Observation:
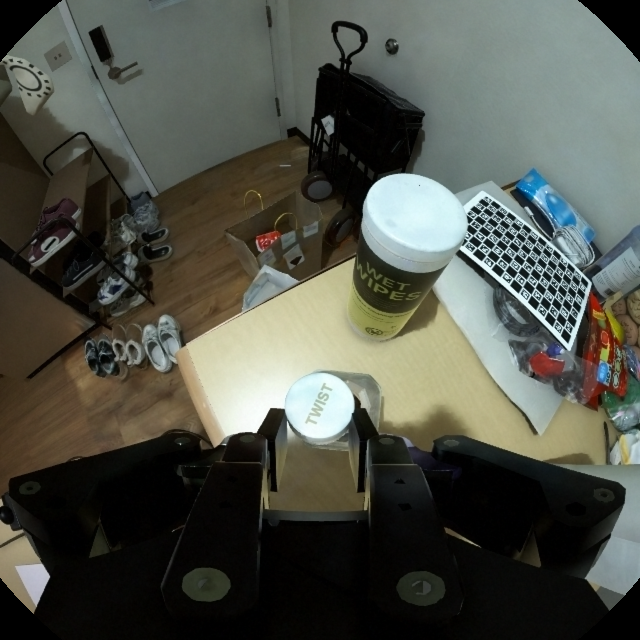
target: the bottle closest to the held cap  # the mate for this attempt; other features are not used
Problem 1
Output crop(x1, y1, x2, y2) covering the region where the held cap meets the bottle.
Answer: crop(220, 330, 390, 500)
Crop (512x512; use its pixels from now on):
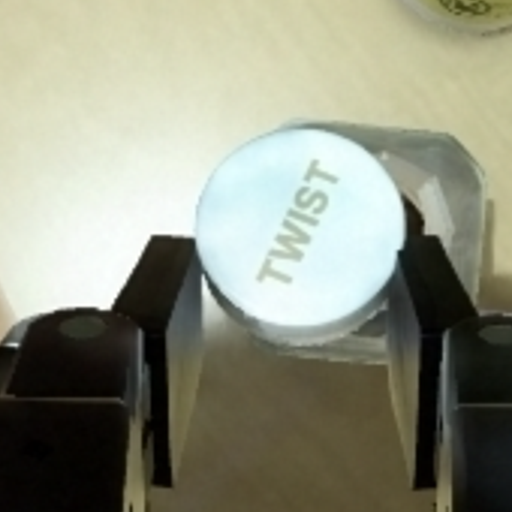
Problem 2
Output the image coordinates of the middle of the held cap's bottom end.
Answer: [301, 251]
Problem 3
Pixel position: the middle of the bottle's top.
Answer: [379, 224]
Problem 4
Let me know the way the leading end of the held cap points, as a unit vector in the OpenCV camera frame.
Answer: [0.02, 0.48, 0.88]
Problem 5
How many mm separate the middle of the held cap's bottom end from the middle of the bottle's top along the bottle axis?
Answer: Hard to tell when looking along the axis: roughly 1 to 17 mm. A look from the side would help.
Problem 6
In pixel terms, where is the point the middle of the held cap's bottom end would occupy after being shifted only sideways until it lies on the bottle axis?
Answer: [384, 220]
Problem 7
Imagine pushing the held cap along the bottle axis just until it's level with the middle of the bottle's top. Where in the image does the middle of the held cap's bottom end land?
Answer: [301, 254]
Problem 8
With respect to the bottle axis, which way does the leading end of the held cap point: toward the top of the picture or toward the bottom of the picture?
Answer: Down
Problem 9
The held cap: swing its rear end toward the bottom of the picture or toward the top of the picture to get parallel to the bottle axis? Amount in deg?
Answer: Down, 7 degrees
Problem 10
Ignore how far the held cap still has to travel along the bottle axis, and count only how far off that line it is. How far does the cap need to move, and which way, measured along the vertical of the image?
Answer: 5.1 mm toward the top
